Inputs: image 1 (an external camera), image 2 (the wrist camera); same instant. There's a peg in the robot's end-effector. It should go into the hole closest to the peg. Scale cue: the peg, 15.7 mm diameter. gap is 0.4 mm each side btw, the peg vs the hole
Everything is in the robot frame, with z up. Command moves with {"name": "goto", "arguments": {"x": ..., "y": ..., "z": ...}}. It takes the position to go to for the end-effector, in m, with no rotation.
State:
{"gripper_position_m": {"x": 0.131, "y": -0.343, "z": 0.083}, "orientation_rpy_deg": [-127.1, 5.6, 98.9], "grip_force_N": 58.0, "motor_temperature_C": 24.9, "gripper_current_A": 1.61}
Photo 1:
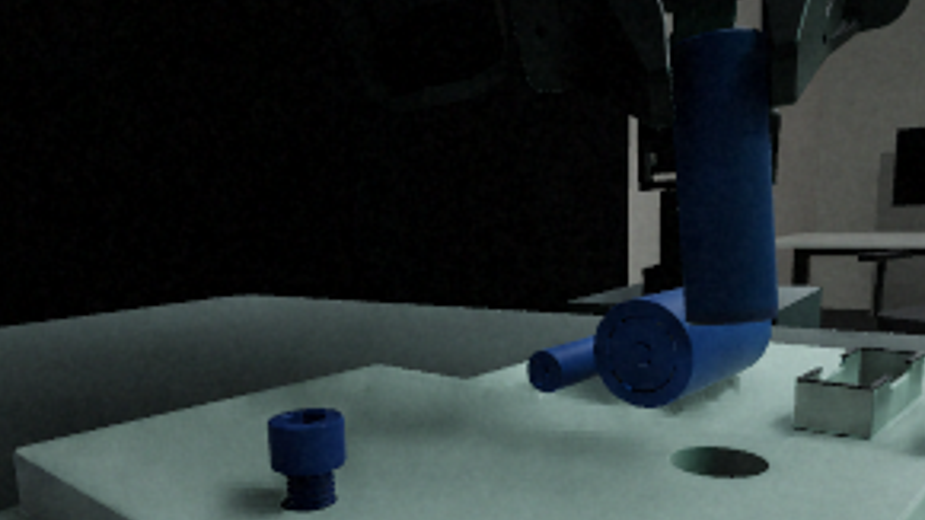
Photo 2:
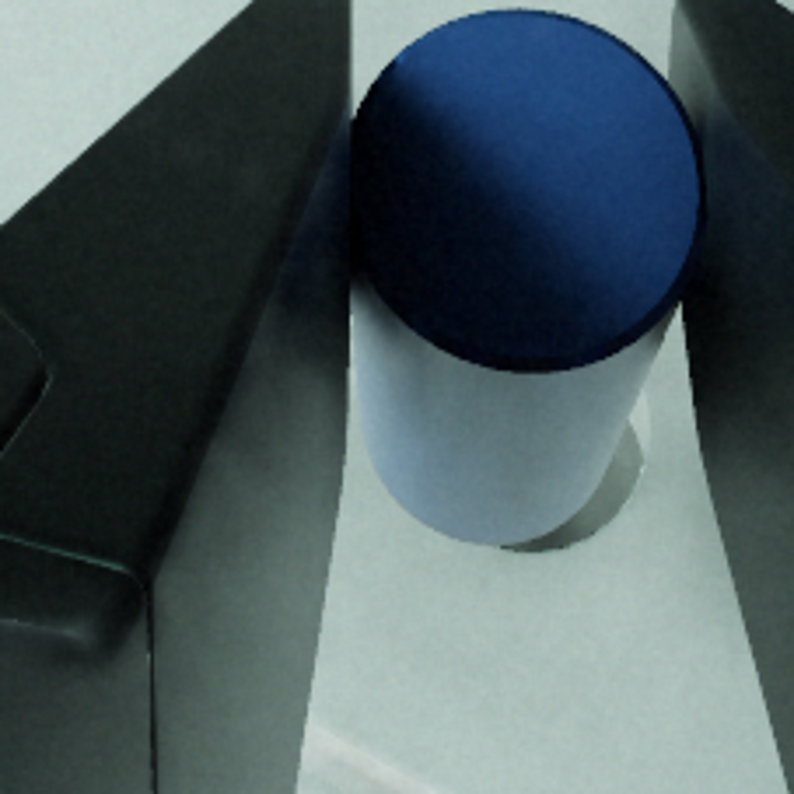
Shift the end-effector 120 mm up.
{"name": "goto", "arguments": {"x": 0.131, "y": -0.343, "z": 0.203}}
